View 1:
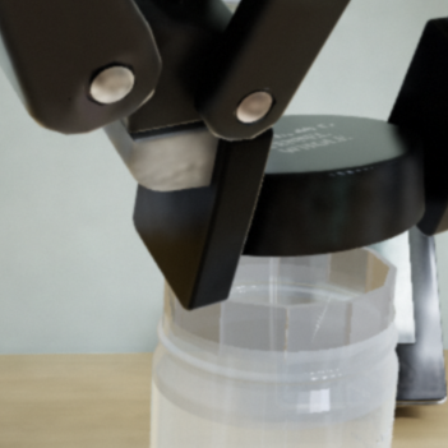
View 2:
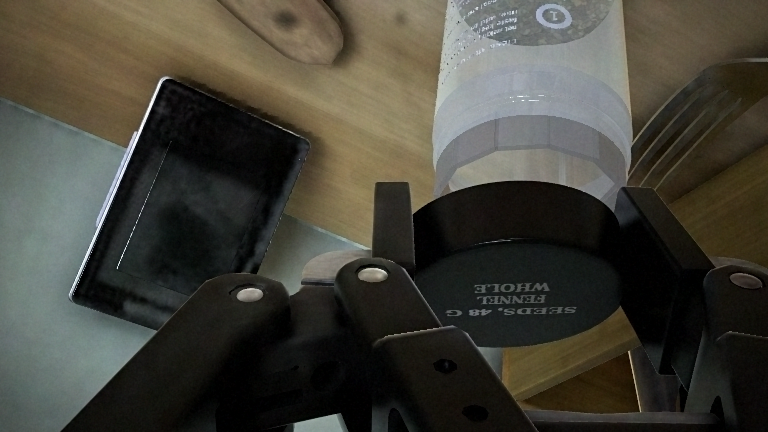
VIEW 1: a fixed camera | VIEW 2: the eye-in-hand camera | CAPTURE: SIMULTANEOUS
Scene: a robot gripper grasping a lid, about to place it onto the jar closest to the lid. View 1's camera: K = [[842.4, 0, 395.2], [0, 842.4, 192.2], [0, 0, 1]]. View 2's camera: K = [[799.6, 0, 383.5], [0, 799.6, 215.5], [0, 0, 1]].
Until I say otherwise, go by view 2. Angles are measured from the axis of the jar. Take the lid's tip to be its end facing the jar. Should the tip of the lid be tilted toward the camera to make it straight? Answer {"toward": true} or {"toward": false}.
{"toward": false}
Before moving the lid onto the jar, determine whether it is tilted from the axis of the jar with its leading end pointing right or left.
left
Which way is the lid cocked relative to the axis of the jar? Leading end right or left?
left
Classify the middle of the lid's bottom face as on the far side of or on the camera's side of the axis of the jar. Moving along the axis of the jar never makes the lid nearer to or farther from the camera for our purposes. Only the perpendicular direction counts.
far side
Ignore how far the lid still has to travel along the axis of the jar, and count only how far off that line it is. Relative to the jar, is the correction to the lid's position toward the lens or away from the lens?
Toward the lens
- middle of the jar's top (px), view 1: (283, 264)
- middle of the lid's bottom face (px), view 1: (296, 211)
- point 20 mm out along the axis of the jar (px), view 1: (290, 156)
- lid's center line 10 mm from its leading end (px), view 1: (293, 158)
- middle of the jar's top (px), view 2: (529, 206)
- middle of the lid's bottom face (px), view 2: (506, 245)
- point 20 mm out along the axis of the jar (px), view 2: (527, 285)
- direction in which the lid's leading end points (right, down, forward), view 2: [0.01, -0.83, 0.55]
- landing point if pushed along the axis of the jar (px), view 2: (507, 212)
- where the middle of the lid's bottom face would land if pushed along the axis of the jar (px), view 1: (293, 256)
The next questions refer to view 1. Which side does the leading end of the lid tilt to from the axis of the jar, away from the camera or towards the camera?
away
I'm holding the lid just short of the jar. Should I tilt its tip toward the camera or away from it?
Toward the camera.
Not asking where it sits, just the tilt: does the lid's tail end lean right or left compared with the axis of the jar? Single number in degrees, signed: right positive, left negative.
-6
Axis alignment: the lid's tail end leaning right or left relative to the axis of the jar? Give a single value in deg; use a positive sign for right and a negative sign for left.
-6
